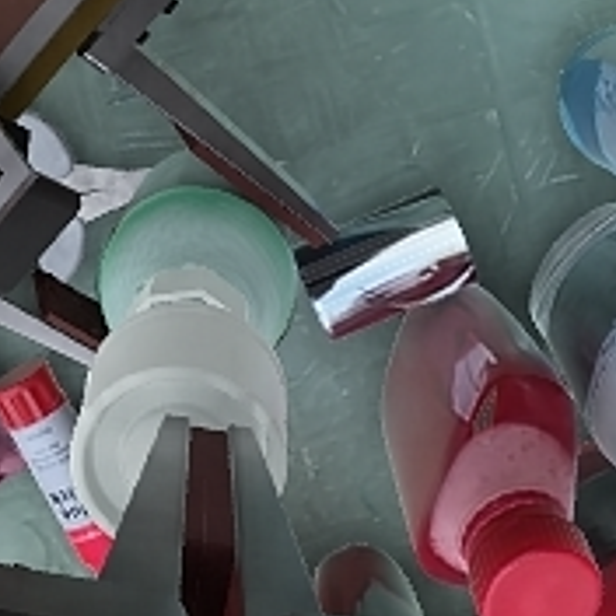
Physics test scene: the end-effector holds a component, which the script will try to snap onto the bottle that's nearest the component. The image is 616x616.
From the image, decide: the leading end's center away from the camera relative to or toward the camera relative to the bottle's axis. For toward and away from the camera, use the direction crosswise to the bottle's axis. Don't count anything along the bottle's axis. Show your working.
Leading end at (186, 393), bottle at (184, 354)
Gap along the axis ≈ 28.3 mm
Pushed straight on, it lands at (196, 335)
Its miss has a component of 21.0 px toward the camera
Scale that way ≈ 5.12 px/mm
Offset = 21.0 / 5.12 = 4.1 mm
So: toward
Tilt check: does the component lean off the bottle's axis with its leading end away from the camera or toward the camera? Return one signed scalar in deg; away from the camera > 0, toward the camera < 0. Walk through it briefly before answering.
If it were straight, the component would be seen about 22° from end-on
It's seen about 23° from end-on
Its rear end leans 23 - 22 = 1° away from the camera, so its leading end points toward the camera
So: -1
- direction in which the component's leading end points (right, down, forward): [0.04, -0.35, 0.94]
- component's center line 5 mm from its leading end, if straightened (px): (184, 405)
